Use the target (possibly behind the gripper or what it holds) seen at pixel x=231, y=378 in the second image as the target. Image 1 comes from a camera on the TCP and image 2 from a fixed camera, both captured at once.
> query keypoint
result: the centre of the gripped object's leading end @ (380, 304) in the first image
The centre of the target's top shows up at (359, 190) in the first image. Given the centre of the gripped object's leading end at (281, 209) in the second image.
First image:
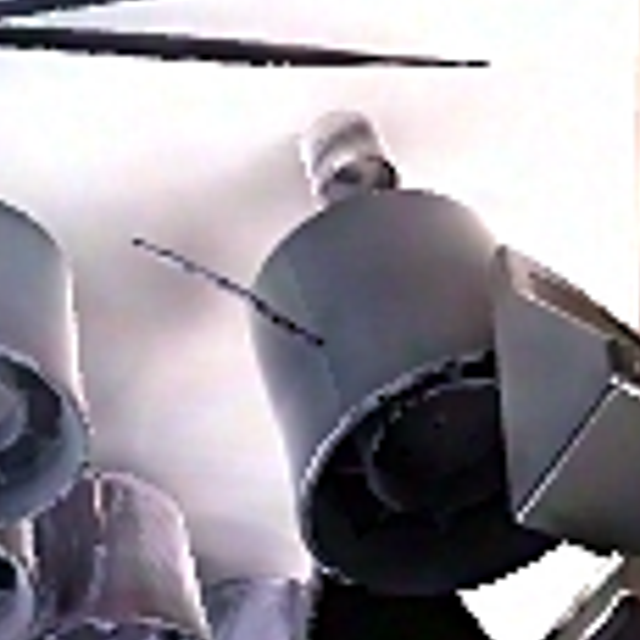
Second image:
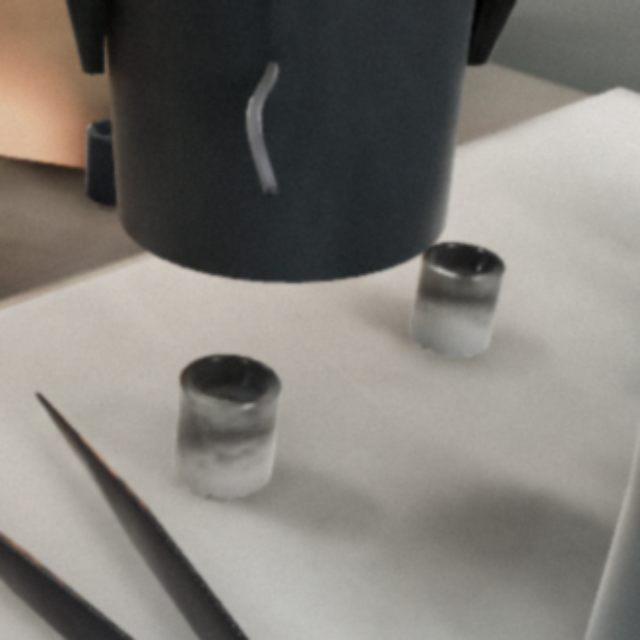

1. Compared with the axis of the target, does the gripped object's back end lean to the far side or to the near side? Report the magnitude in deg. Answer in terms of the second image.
1° to the near side
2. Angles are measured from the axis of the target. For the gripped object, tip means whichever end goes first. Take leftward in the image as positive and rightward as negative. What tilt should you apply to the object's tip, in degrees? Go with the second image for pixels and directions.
4°
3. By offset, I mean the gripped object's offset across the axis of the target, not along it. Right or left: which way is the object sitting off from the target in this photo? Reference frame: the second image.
right
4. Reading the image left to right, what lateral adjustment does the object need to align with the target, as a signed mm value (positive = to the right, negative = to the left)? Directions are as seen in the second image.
-5.4 mm
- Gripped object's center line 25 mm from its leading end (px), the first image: (421, 386)
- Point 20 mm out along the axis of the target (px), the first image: (382, 246)
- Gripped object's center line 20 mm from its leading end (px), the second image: (285, 86)
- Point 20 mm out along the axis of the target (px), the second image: (241, 275)
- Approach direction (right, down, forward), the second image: [-0.08, 0.85, 0.52]
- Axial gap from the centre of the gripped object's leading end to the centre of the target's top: 32.2 mm
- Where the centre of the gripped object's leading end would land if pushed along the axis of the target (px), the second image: (262, 381)
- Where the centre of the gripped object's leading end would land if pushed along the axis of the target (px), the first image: (343, 208)
